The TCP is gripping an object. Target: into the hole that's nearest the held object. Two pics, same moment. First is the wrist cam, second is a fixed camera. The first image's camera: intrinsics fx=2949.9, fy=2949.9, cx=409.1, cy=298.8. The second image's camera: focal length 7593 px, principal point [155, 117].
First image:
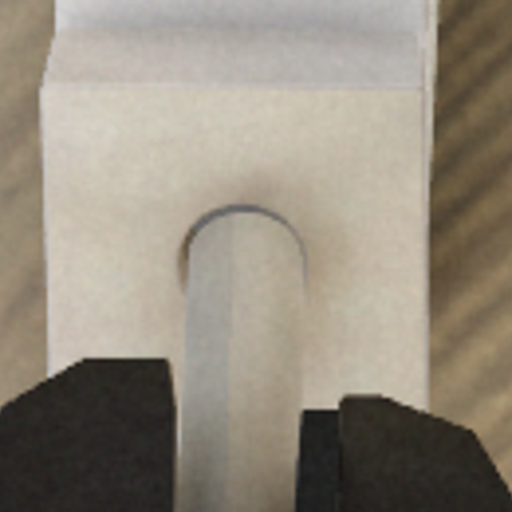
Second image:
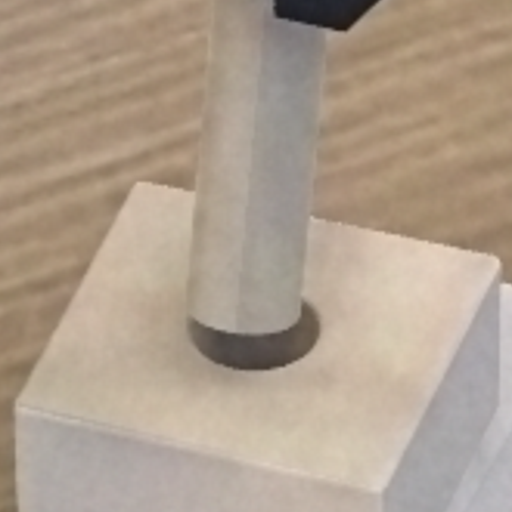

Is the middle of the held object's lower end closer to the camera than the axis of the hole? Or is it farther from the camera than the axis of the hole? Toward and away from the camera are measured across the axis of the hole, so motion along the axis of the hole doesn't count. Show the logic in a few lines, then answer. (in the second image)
The second image: leading end at [242, 309], hole at [254, 326]
The first image: leading end at [245, 258], hole at [241, 264]
Let g be the gap along the axis, d the offset away from the second image's camera, and s the offset to the right in the second image
s ≈ -0.9 mm
In the second image it looks 1.3 mm out along the axis: 0.77 g + 0.64 d = 1.3
In the first image it looks -0.5 mm out along the axis: 0.36 g + 0.87 d + 0.35 s = -0.5
Solving: g = 2.8 mm, d = -1.4 mm
Answer: closer
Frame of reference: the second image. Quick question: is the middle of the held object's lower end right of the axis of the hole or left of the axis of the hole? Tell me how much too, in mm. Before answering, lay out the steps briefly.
Leading end at [242, 309], hole at [254, 326]
Gap along the axis ≈ 2.8 mm
Pushed straight in, it lands at [243, 338]
Its miss has a component of 11.8 px left
Scale that way ≈ 13.19 px/mm
Offset = 11.8 / 13.19 = 0.9 mm
Answer: 0.9 mm left
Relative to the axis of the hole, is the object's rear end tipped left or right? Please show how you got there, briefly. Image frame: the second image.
Leading end at [242, 309]
20 mm back along its center line: [265, 70]
If it were straight, that would be at [240, 102]
The difference has a component of 24.8 px right
At about 13.48 px/mm, that's 24.8 / 13.48 = 1.8 mm
Its rear end leans asin(1.8 / 20) = 5° that way, so its leading end points left
Answer: right
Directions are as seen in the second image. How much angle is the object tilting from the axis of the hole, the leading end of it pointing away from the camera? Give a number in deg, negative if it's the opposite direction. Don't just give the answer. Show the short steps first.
If it were straight, the object would be seen about 50° from end-on
It's seen about 64° from end-on
Its rear end leans 64 - 50 = 14° farther from the camera, so its leading end points closer to the camera
Answer: -14
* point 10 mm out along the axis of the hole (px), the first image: [239, 312]
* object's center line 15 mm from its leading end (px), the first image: [242, 378]
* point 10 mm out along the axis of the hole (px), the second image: [253, 225]
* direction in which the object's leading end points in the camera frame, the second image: [-0.08, 0.91, 0.41]
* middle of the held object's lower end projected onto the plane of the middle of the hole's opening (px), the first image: [246, 245]
